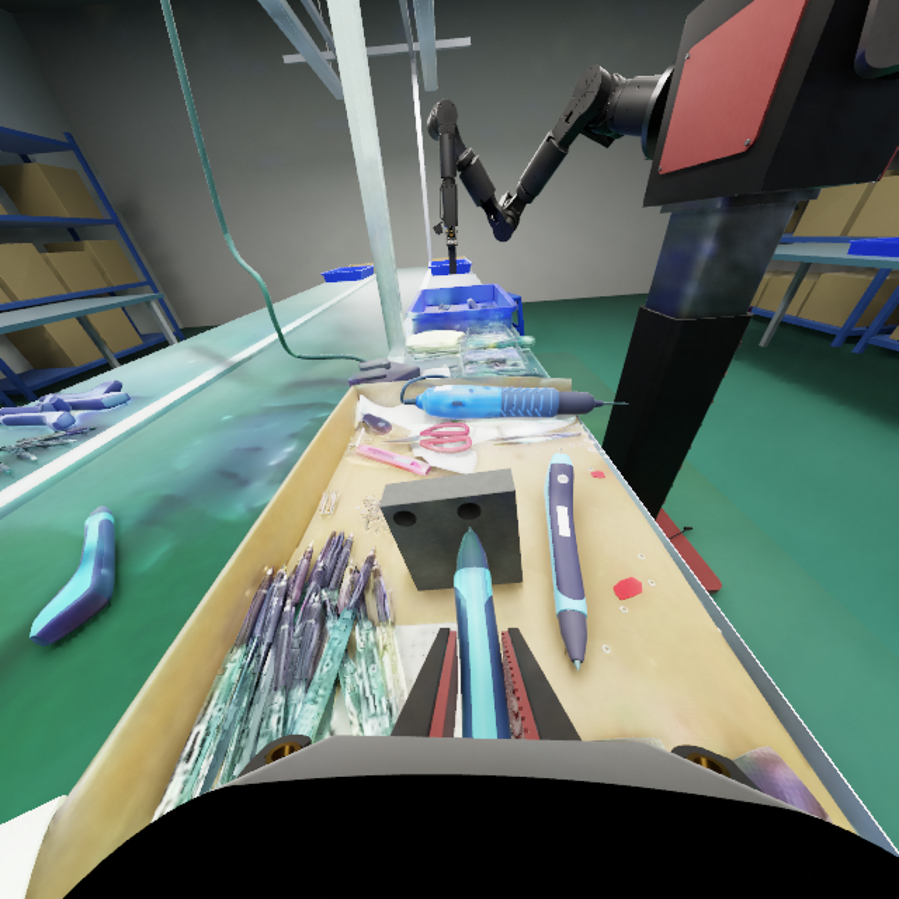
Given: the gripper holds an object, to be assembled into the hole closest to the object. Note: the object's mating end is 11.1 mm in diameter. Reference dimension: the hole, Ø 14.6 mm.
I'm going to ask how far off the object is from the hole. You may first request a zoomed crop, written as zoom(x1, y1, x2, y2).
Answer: zoom(390, 470, 540, 620)
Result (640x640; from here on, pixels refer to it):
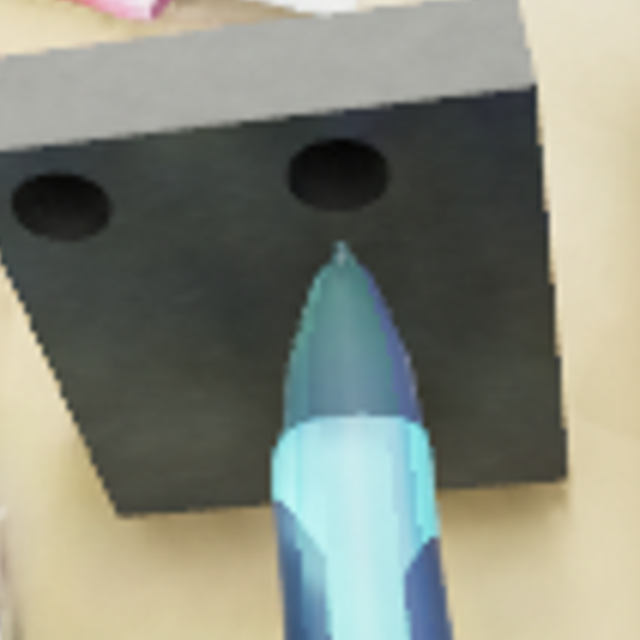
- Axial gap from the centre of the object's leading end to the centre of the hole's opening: 3.8 mm
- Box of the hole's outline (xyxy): [285, 138, 391, 211]
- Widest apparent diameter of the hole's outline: 105 px
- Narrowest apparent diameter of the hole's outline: 73 px
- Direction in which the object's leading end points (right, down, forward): [0.02, -0.64, 0.77]
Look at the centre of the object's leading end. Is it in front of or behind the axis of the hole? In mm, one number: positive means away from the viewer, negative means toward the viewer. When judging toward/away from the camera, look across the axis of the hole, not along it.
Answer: +9.9
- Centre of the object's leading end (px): (341, 244)
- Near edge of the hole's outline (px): (336, 138)
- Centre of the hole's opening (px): (338, 176)
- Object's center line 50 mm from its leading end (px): (355, 614)
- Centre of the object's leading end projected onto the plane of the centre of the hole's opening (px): (340, 223)
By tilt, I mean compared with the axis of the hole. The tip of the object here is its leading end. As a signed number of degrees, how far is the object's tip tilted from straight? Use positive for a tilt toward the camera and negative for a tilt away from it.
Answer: +4.1°
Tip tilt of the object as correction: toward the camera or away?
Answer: As correction, the tip should be tilted 4.1° away from the camera.
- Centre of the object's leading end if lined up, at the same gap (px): (339, 196)
